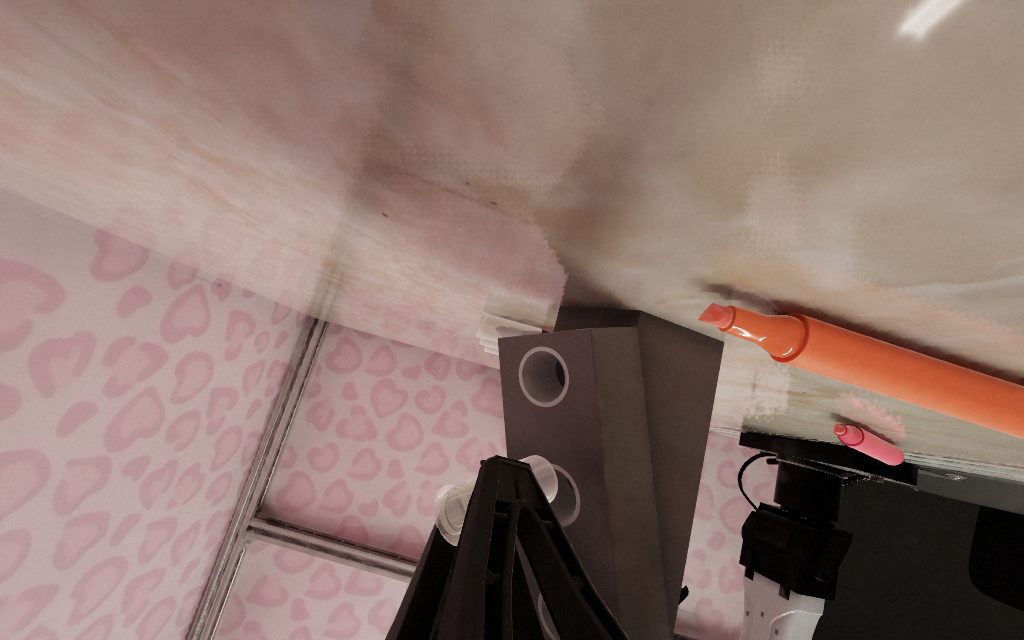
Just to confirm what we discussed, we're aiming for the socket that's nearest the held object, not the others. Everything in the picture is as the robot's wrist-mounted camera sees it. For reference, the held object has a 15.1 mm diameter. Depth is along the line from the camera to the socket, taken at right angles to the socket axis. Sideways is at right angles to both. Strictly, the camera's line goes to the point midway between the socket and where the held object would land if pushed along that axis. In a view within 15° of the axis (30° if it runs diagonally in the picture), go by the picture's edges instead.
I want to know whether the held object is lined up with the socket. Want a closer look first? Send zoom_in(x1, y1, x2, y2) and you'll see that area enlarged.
zoom_in(410, 370, 610, 570)
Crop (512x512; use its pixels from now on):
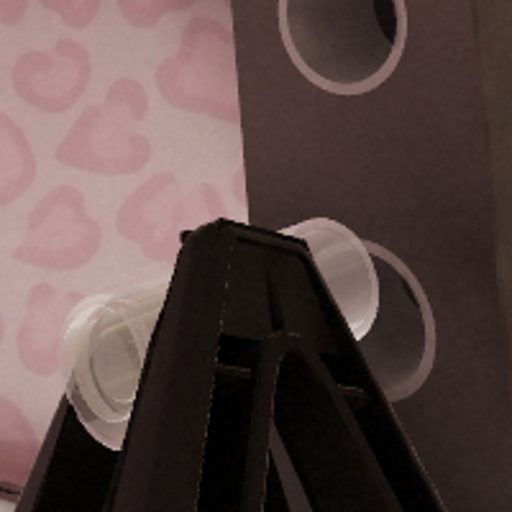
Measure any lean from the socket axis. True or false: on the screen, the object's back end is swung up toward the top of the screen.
True
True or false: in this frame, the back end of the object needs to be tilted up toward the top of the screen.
False
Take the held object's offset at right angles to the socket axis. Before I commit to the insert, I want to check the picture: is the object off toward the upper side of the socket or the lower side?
It's off toward the upper side in the picture.
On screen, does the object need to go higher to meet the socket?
No
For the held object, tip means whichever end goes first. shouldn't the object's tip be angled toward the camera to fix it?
no
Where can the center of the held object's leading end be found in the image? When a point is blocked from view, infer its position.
(330, 280)
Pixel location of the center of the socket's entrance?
(366, 319)
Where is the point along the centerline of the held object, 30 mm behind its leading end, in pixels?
(151, 350)
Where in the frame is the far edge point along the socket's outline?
(321, 343)
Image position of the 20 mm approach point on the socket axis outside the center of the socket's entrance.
(271, 377)
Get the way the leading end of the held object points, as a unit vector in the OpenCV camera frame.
[0.67, 0.04, 0.74]
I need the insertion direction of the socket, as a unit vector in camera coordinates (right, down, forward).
[0.62, 0.00, 0.78]
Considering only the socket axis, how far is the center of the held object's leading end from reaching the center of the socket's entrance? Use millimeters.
6.0 mm
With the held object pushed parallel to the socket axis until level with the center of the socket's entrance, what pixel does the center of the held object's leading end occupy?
(356, 266)
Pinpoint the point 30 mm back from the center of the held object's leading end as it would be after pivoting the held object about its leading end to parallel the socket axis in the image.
(164, 368)
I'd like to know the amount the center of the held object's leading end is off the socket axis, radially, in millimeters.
6.7 mm
